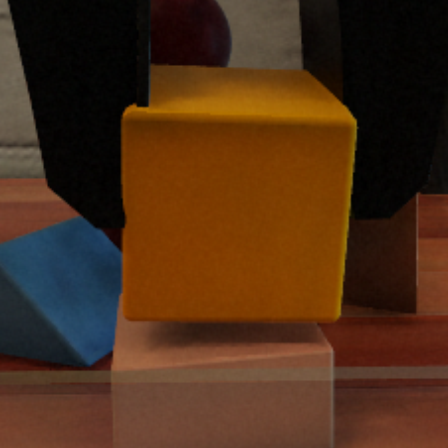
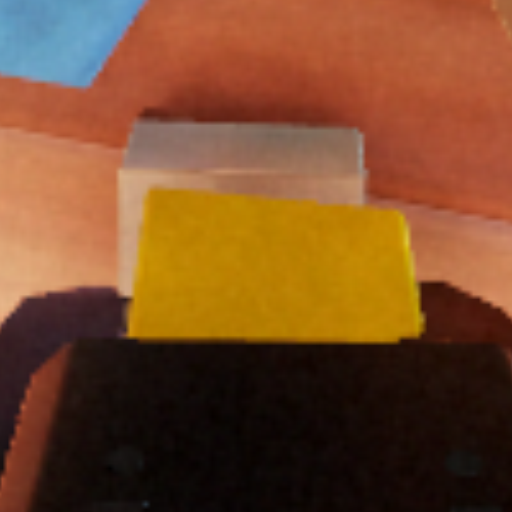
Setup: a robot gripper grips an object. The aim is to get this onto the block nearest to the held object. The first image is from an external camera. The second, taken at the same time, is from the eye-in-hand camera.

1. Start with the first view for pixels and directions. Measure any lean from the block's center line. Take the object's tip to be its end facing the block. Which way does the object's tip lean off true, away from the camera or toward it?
Away
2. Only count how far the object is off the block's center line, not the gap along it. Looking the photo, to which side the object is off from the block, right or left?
Right
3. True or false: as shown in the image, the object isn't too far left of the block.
True
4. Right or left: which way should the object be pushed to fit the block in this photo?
It should be pushed to the left.
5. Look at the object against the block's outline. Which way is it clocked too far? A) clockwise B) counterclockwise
A
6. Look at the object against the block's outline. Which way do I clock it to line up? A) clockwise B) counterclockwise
B
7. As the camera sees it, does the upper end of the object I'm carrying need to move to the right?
No
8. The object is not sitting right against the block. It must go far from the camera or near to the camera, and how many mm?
Near to the camera, by 2.2 mm.
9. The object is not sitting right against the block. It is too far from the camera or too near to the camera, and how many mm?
Too far from the camera, by 2.2 mm.
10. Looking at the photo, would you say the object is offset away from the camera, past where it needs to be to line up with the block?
Yes
